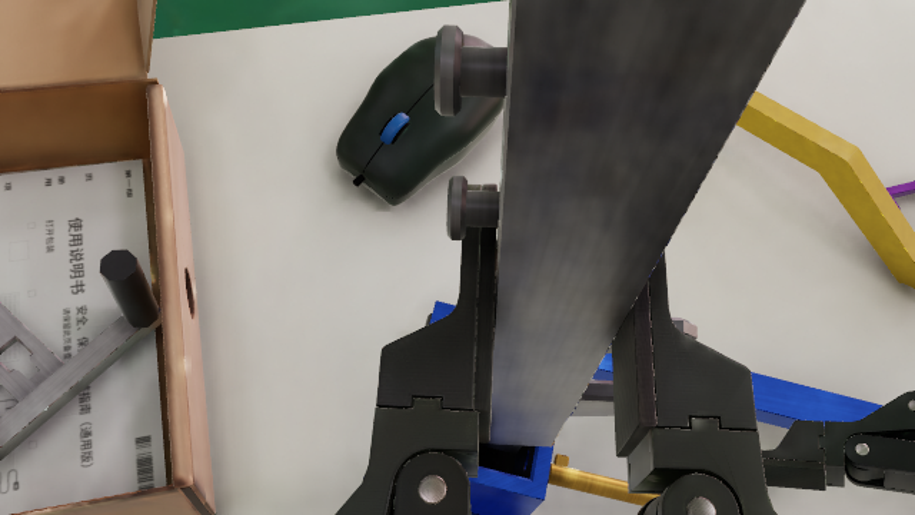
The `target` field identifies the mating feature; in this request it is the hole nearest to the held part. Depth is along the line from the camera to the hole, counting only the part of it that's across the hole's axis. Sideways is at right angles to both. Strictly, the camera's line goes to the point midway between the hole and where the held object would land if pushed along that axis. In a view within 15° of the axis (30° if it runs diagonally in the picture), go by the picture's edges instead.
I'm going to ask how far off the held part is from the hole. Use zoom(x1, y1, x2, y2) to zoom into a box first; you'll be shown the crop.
zoom(370, 210, 640, 480)
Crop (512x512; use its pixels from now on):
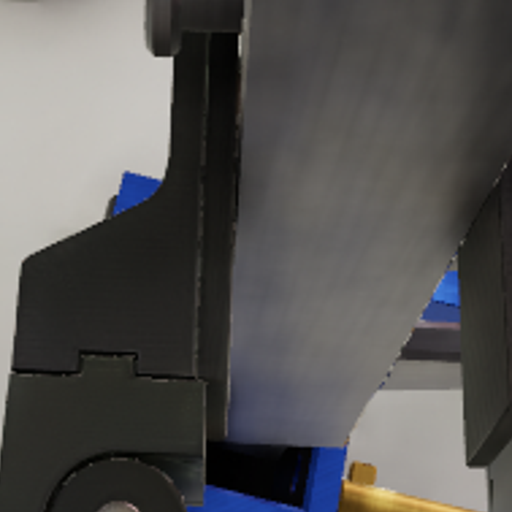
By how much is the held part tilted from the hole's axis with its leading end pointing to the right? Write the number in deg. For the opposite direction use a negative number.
3
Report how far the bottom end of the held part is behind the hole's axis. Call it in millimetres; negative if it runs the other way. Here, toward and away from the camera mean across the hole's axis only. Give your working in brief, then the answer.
Leading end at [285, 383], hole at [256, 435]
Gap along the axis ≈ 21.9 mm
Pushed straight in, it lands at [261, 421]
Its miss has a component of 14.2 px away from the viewer
Scale that way ≈ 5.53 px/mm
Offset = 14.2 / 5.53 = 2.6 mm
Answer: 2.6
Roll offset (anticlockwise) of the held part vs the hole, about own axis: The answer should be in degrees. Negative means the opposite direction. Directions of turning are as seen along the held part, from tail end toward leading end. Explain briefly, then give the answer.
Across its leading end, its midline runs from [223, 379] to [347, 386]
Matched to the hole, that would run from [224, 369] to [346, 396]
So it's rolled about 10° anticlockwise
Answer: 10
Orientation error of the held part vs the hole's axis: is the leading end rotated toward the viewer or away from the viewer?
away
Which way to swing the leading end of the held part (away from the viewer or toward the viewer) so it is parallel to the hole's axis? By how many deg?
toward, 11°
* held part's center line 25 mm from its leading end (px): [293, 352]
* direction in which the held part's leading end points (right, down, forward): [0.02, 0.35, 0.94]
